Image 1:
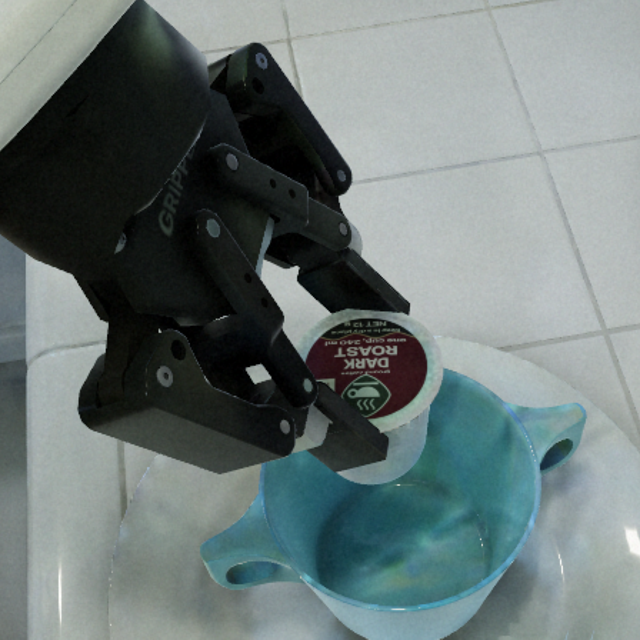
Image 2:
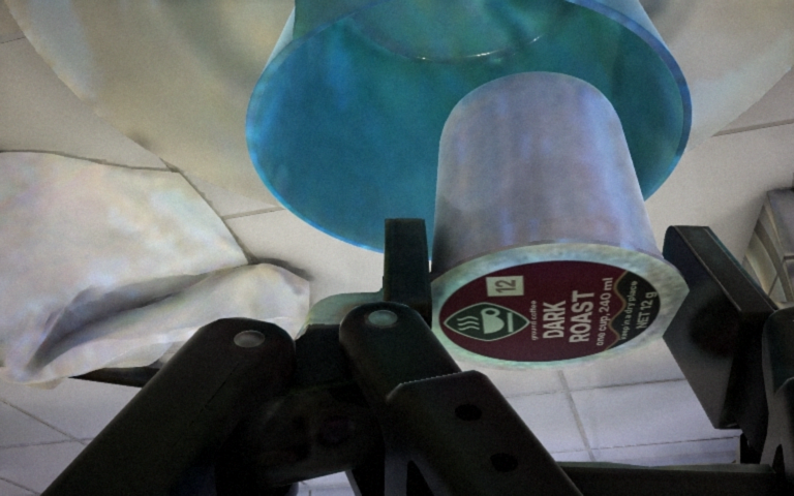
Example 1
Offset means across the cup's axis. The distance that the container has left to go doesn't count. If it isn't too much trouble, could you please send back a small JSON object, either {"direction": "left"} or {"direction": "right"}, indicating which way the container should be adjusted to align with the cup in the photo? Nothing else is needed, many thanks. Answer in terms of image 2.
{"direction": "left"}

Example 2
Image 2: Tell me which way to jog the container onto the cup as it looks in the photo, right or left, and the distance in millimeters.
Left, 13.9 millimeters

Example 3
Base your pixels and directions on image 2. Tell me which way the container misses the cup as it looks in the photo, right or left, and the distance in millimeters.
Right, 13.9 millimeters

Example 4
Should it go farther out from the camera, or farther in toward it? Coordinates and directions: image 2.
Farther out from the camera, 9.1 mm.

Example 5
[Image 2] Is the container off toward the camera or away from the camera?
toward the camera
